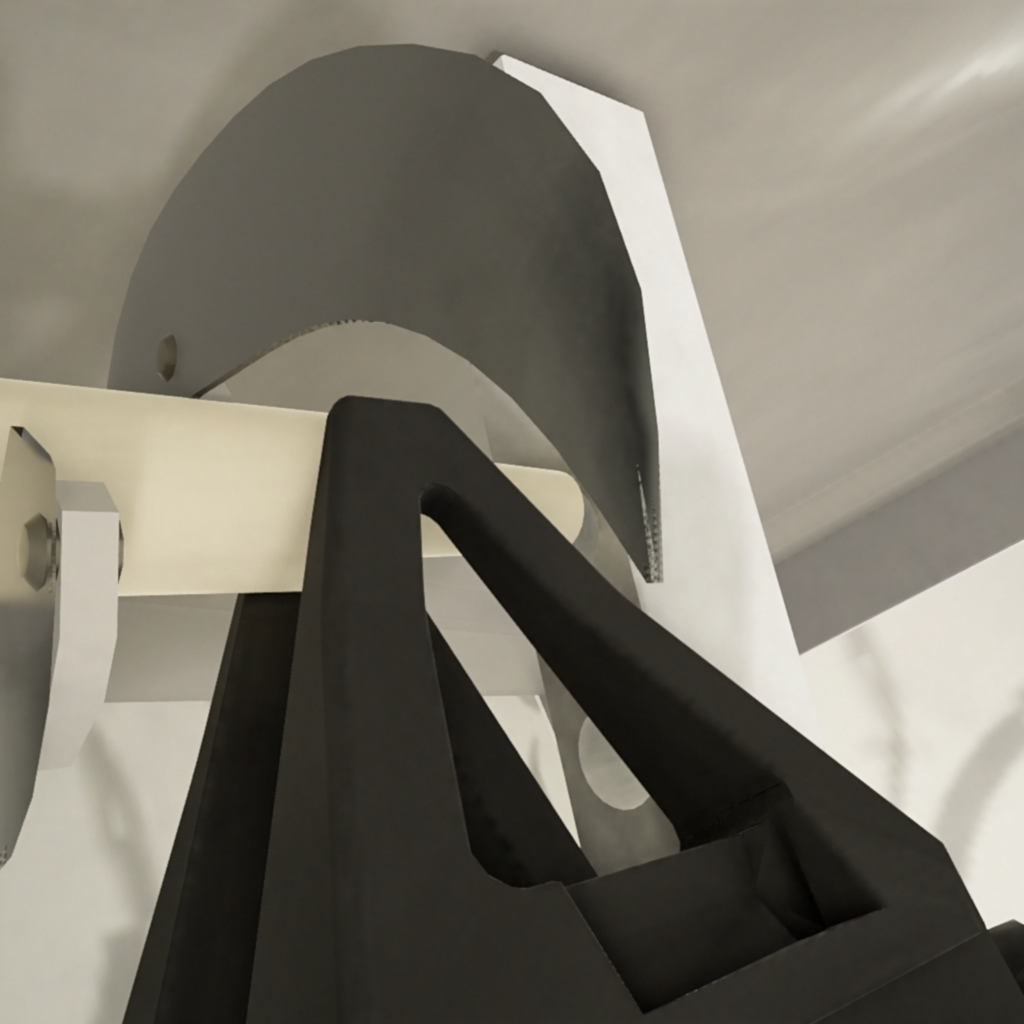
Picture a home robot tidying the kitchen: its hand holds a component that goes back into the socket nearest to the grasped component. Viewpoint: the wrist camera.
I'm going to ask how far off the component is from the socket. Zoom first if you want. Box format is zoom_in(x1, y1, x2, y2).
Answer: zoom_in(470, 380, 740, 650)
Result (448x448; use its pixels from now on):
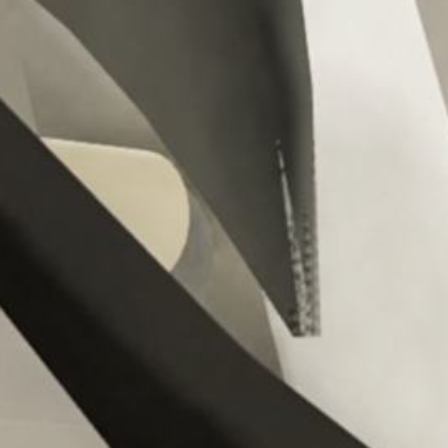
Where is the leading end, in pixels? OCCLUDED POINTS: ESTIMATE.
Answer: (143, 217)
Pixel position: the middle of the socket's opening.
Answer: (153, 255)
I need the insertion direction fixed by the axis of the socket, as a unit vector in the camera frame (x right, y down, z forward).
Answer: [0.74, -0.02, 0.67]
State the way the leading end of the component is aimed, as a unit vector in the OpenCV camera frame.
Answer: [0.77, 0.03, 0.63]
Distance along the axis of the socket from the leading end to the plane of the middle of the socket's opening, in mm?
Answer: 3 mm
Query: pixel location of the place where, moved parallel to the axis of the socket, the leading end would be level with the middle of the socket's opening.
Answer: (166, 217)
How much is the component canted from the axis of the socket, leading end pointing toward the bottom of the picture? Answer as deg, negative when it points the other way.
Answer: 3
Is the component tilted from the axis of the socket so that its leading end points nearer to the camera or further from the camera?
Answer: Nearer
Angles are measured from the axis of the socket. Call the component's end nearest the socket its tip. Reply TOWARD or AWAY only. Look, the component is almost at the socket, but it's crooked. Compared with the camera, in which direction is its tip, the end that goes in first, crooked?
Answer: TOWARD
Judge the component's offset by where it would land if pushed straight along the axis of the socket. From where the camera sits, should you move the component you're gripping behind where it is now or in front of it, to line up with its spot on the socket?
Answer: Behind
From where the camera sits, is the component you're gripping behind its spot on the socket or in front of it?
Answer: In front
